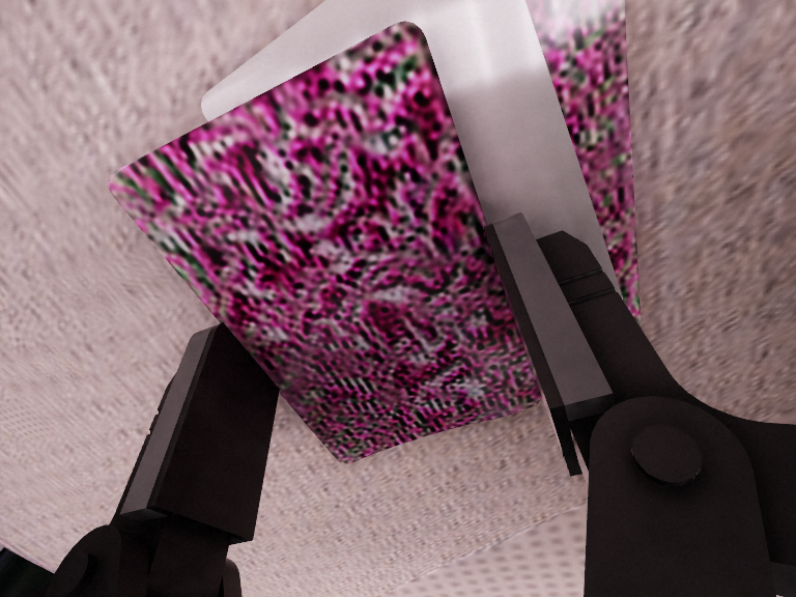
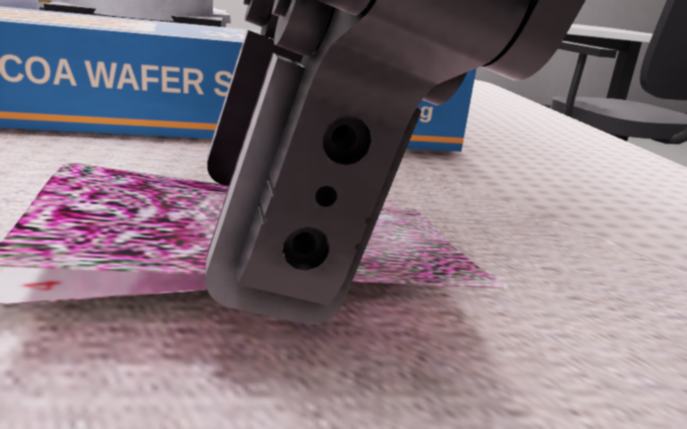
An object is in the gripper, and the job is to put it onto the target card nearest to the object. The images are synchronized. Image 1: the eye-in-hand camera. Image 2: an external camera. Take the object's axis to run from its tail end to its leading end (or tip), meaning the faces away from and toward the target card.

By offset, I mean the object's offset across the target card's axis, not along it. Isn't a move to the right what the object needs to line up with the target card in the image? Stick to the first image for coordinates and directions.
Yes
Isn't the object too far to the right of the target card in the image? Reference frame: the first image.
No
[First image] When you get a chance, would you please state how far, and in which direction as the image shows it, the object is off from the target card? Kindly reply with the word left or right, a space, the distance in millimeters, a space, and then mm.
left 12.4 mm
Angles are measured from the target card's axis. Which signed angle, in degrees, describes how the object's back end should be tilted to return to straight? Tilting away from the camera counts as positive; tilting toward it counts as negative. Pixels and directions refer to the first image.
-3°
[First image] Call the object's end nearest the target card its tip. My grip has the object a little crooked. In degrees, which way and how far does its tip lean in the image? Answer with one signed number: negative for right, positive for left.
6°
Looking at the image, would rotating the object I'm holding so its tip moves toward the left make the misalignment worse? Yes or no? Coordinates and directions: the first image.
Yes
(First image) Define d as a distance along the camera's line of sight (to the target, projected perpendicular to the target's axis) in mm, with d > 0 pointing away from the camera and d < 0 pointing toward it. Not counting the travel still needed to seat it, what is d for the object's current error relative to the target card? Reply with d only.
16.2
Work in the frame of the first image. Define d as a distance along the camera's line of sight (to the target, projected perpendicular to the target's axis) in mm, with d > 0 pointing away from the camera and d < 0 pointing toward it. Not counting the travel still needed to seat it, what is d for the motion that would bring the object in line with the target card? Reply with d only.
-16.2
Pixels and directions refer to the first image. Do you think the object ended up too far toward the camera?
No
